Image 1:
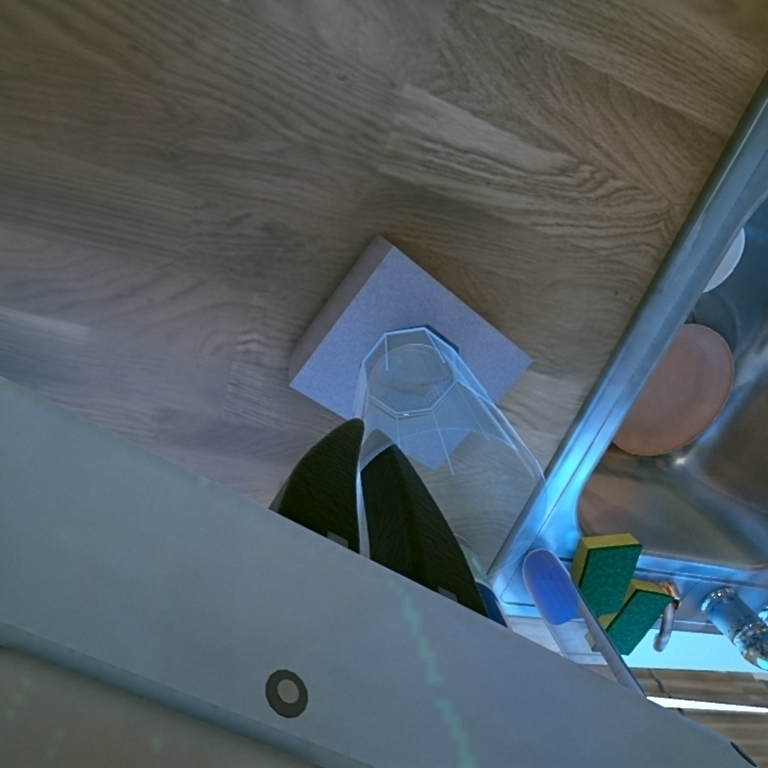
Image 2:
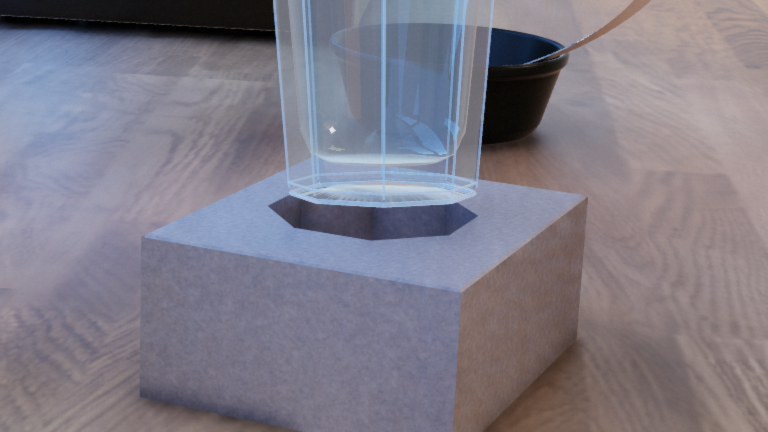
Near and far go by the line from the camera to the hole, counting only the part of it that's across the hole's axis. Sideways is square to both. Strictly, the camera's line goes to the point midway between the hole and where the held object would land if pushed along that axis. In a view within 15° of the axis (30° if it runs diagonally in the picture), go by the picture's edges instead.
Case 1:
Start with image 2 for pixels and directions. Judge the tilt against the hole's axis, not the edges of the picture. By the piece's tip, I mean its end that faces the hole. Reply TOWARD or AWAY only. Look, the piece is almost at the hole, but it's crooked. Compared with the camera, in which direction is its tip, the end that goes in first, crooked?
TOWARD
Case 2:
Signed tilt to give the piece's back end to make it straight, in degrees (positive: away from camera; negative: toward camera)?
-7°
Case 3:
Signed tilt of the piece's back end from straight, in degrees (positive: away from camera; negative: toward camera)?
+7°
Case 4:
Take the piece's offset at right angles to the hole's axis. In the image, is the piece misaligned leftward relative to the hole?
No
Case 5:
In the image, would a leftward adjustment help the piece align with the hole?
Yes
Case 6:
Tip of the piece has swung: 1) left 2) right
2
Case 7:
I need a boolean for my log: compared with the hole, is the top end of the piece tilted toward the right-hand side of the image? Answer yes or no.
no
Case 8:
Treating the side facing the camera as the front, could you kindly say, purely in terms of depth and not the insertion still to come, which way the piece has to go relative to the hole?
Toward the front
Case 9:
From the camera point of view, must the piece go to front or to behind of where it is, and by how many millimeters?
To front, 4 mm
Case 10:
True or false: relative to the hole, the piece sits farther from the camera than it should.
True
